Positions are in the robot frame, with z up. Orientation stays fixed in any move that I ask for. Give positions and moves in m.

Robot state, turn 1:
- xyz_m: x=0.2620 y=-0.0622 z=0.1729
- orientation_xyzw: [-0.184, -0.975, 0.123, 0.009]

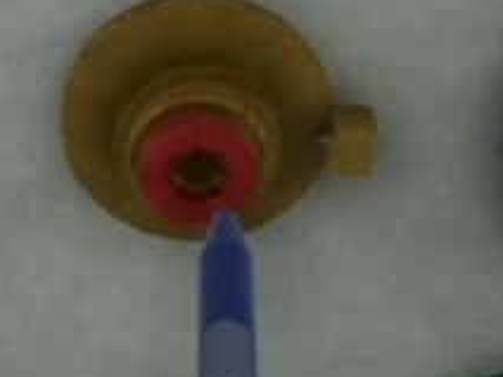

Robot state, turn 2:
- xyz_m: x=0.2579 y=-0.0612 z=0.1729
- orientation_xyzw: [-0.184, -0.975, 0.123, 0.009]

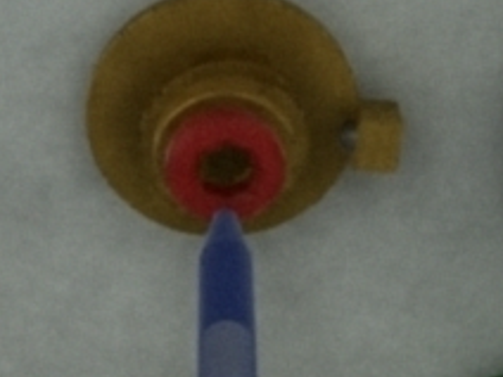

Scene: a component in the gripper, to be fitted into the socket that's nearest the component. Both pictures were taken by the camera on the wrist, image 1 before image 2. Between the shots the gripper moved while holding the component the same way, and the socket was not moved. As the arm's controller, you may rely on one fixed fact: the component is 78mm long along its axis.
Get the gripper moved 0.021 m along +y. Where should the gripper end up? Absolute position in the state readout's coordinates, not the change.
x=0.2579 y=-0.0402 z=0.1729
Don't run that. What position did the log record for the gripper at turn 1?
x=0.2620 y=-0.0622 z=0.1729
